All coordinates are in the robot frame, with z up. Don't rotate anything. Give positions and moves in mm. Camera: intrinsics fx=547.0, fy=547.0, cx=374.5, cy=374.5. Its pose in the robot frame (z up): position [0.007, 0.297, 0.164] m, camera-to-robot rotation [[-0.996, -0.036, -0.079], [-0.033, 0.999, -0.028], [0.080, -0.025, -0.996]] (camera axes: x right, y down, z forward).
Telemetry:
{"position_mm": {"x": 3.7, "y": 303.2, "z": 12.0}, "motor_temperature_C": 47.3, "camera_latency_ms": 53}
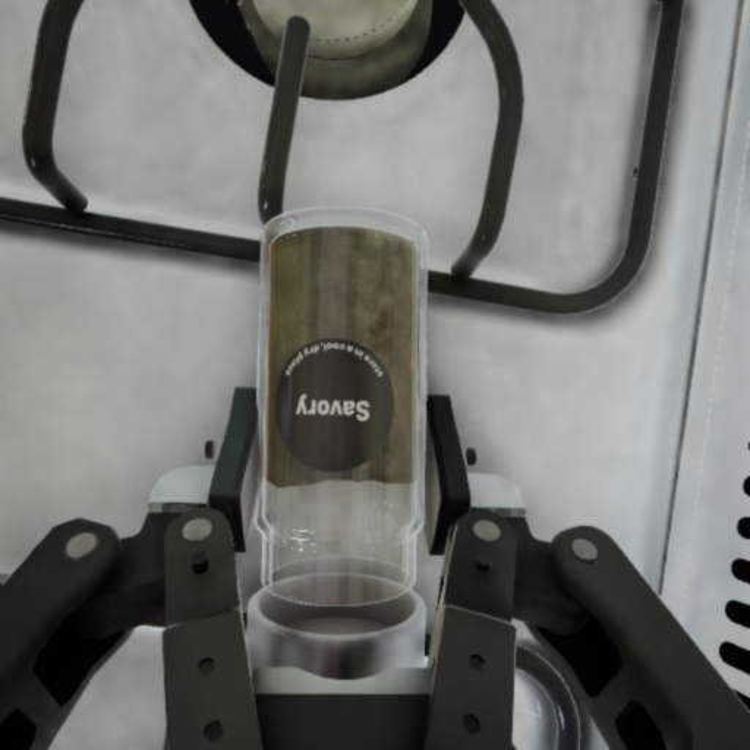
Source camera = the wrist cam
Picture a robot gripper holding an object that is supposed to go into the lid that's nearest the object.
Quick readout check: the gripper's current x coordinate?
3.7 mm

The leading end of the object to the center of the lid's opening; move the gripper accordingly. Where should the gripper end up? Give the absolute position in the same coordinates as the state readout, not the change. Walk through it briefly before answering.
Now at {"x": 3.7, "y": 303.2, "z": 12.0}
Move by {"x": 0.2, "y": 5.5, "z": -0.1}
x: 3.7 + 0.2 = 3.9
y: 303.2 + 5.5 = 308.7
z: 12.0 - 0.1 = 11.9
Answer: {"x": 3.9, "y": 308.7, "z": 11.9}

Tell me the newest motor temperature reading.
47.3 C

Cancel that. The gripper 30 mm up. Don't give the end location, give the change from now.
{"x": 0.0, "y": 0.0, "z": 30.0}
